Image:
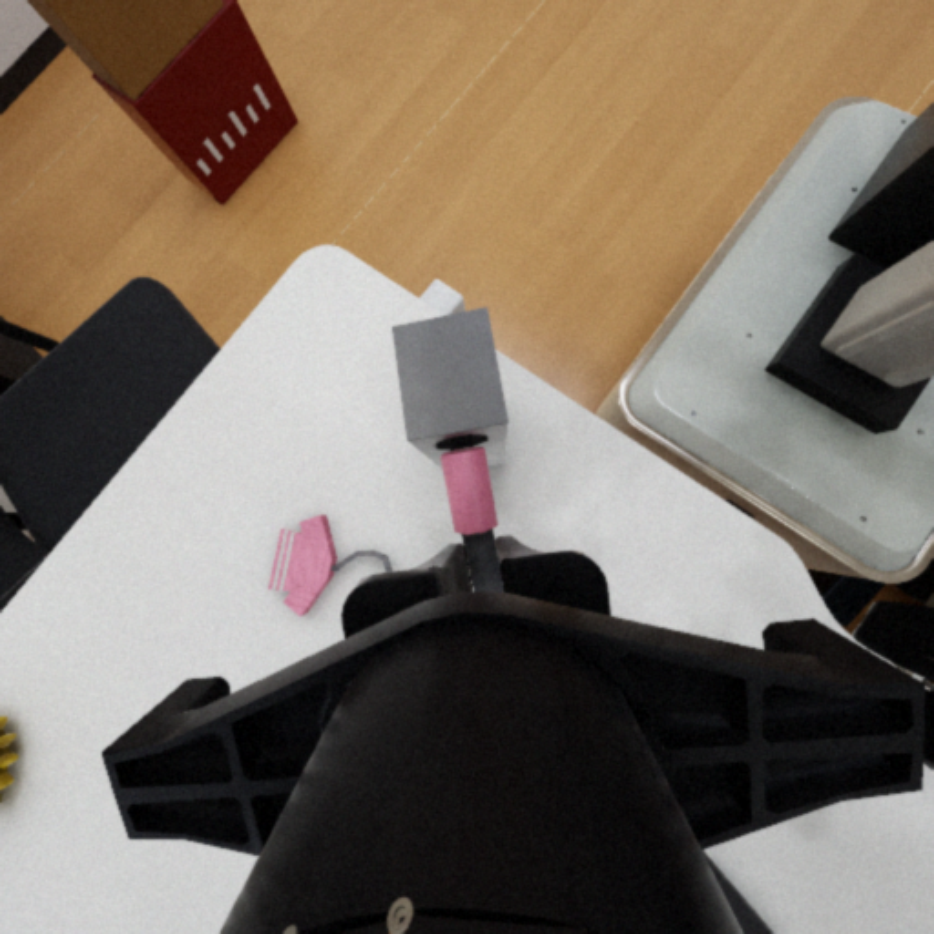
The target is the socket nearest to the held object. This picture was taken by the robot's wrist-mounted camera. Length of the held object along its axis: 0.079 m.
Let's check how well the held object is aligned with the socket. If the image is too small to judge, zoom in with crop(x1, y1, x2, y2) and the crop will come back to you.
crop(270, 350, 540, 620)
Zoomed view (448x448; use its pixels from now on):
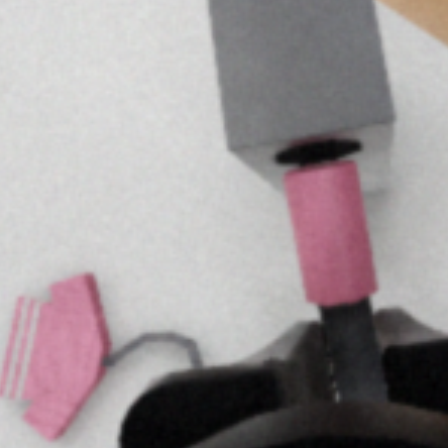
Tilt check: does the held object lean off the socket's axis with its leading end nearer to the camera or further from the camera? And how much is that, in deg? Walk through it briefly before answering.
If it were straight, the held object would be seen about 78° from end-on
It's seen about 94° from end-on
Its tail end leans 94 - 78 = 16° further from the camera, so its leading end points nearer to the camera
So: 16° nearer
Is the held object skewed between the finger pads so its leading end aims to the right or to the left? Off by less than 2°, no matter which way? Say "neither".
neither
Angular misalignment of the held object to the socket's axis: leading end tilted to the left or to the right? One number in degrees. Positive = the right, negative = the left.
-1
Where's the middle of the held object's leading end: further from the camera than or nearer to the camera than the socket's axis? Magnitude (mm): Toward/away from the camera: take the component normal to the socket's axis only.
Can't tell exactly from this view: somewhere between 14.0 mm nearer and 1.0 mm further. A closer look or another angle would help.
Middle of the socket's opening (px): (317,153)
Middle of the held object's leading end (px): (319,165)
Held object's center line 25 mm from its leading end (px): (336,258)
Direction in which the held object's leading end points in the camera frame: [-0.18, -0.98, -0.12]
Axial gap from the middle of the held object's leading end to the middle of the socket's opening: 4.5 mm
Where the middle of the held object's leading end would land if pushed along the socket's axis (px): (316,148)
